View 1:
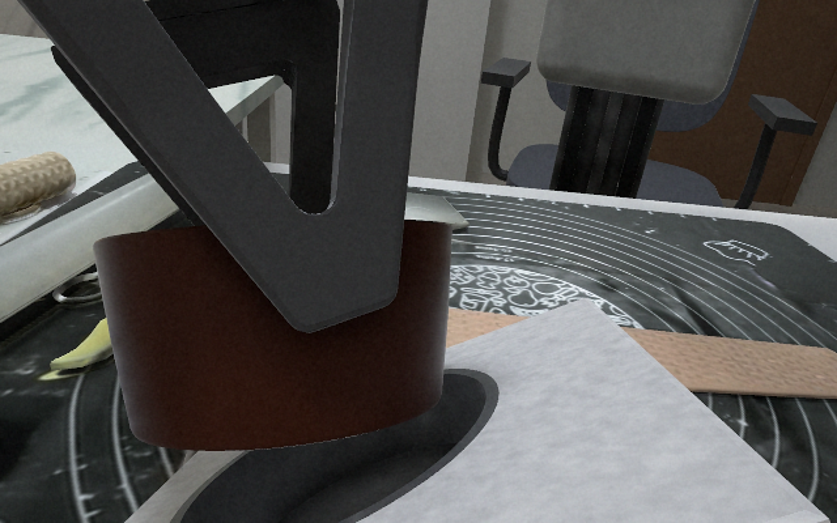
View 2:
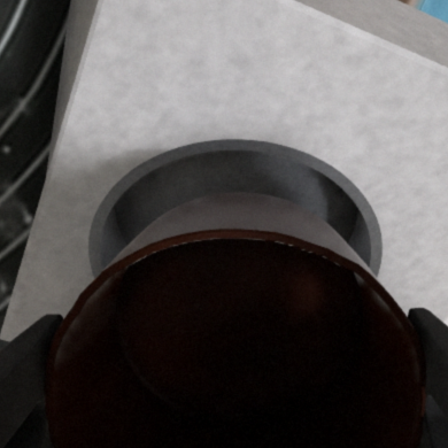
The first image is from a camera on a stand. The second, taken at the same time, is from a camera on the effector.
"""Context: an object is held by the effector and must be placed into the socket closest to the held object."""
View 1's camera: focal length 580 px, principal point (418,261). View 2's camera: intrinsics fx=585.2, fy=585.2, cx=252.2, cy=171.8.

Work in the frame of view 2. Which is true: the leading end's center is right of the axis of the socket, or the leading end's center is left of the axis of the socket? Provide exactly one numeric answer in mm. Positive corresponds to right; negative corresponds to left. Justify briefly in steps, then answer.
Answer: Leading end at (239,312), socket at (236,263)
Gap along the axis ≈ 10.8 mm
Pushed straight in, it lands at (240,276)
Its miss has a component of 4.4 px right
Scale that way ≈ 4.34 px/mm
Offset = 4.4 / 4.34 = 1.0 mm
=> 1.0

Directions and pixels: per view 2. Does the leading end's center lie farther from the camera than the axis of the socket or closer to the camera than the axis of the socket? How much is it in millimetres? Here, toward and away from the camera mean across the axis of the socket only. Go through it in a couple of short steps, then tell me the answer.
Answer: View 2: leading end at (239,312), socket at (236,263)
View 1: leading end at (295,407), socket at (337,446)
Let g be the gap along the axis, d the offset away from view 2's camera, and s the offset to the right in view 2
s ≈ 1.0 mm
In view 2 it looks 10.5 mm out along the axis: 0.69 g + 0.72 d = 10.5
In view 1 it looks -4.2 mm across the axis (right is positive): -1.0 d + 0.01 s = -4.2
Solving: g = 10.8 mm, d = 4.2 mm
=> 4.2 mm farther

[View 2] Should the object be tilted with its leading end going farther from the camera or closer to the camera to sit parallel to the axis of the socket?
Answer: Closer

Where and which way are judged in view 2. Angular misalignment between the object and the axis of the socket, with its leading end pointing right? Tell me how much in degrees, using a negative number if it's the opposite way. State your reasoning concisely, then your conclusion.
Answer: Leading end at (239,312)
30 mm back along its center line: (236,402)
If it were straight, that would be at (238,443)
The difference has a component of 2.7 px left
At about 5.82 px/mm, that's 2.7 / 5.82 = 0.5 mm
Its back end leans asin(0.5 / 30) = 1° that way, so its leading end points right
=> 1
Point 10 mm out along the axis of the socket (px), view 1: (317,400)
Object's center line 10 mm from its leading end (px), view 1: (291,353)
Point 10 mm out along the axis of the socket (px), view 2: (235,295)
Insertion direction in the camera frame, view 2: [-0.01, -0.57, 0.82]
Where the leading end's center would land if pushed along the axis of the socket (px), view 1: (317,458)
